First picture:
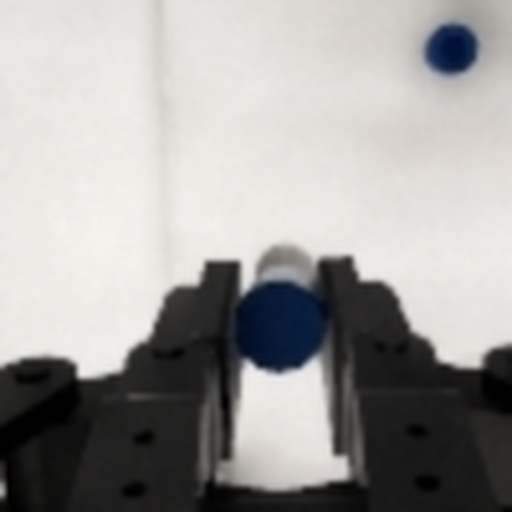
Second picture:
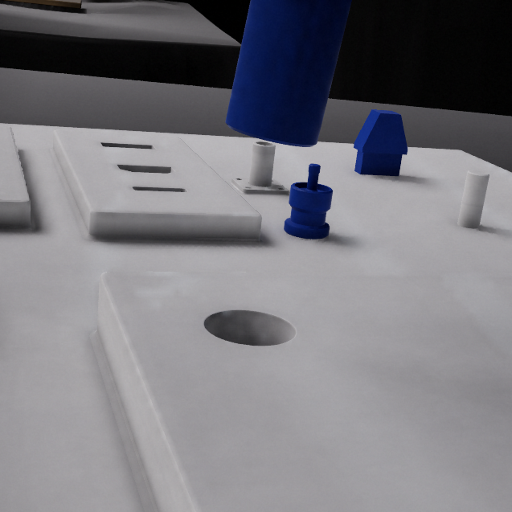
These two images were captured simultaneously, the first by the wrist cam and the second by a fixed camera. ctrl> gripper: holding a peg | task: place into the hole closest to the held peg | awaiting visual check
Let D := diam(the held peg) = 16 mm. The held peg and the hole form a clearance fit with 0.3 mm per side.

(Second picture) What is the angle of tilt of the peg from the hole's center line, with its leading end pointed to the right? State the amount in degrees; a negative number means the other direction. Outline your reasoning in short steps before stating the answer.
Leading end at [270, 135]
20 mm back along its center line: [297, 14]
If it were straight, that would be at [284, 12]
The difference has a component of 13.7 px to the right
At about 6.13 px/mm, that's 13.7 / 6.13 = 2.2 mm
Its back end leans asin(2.2 / 20) = 6° that way, so its leading end points to the left
Answer: -6
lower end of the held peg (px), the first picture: [282, 300]
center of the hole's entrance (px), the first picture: [286, 273]
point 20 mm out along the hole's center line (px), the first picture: [285, 287]
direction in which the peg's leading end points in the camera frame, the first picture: [0.01, 0.02, 1.00]
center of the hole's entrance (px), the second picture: [250, 326]
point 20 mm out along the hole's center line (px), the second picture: [261, 222]
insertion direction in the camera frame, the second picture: [-0.12, 0.93, 0.35]
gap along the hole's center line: 35.3 mm
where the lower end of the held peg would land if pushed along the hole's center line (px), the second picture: [249, 325]
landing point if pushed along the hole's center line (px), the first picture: [284, 273]
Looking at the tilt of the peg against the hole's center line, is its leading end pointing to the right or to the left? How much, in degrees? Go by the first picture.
0°
